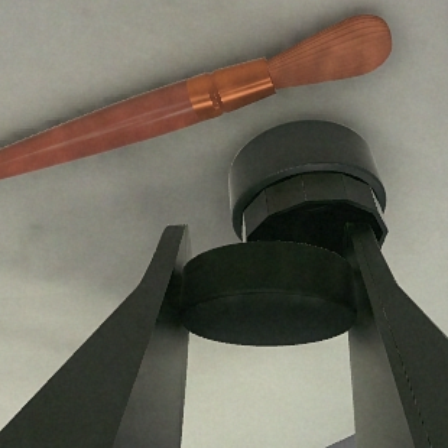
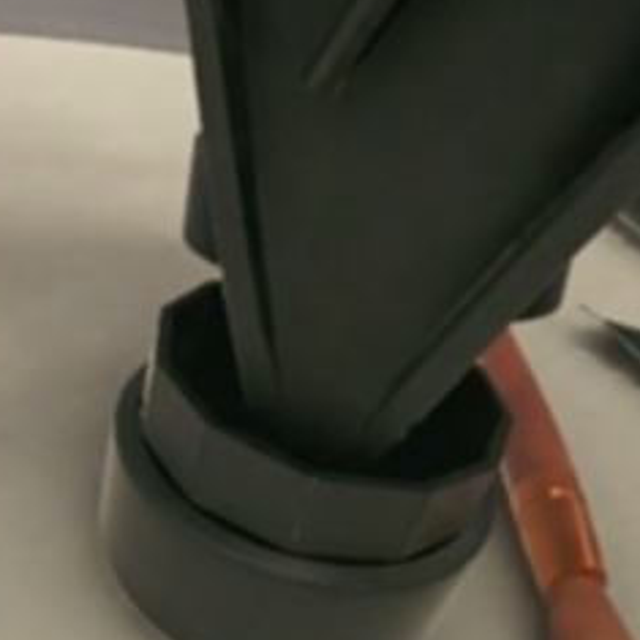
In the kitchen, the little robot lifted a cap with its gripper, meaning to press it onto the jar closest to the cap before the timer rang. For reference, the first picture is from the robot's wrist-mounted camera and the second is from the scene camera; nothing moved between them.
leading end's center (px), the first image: (267, 277)
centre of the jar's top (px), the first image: (315, 245)
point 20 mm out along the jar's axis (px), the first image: (329, 308)
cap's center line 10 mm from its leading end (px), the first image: (268, 312)
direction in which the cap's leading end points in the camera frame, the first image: [0.00, -0.85, 0.53]
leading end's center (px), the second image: (373, 259)
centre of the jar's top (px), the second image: (340, 365)
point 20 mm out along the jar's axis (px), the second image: (399, 198)
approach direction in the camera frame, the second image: [-0.30, 0.85, 0.43]
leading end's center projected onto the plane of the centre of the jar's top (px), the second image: (355, 311)
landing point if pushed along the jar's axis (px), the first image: (264, 254)
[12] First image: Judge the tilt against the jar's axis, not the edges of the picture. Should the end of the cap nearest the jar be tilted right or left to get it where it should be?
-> left
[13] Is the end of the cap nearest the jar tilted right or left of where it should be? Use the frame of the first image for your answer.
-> right
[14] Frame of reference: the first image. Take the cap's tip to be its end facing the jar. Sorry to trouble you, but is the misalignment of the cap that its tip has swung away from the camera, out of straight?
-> No
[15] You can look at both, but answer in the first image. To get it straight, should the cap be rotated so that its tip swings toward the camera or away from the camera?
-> Away from the camera
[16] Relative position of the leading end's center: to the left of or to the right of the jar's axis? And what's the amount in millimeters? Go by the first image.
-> 14.8 mm left
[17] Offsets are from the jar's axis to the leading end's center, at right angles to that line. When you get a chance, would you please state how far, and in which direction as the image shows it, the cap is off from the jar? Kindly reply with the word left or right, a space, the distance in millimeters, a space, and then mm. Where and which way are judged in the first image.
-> left 14.8 mm
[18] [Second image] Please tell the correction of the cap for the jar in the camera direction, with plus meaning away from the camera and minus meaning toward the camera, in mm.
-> -14.8 mm
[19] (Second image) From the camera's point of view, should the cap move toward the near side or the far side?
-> Toward the near side.
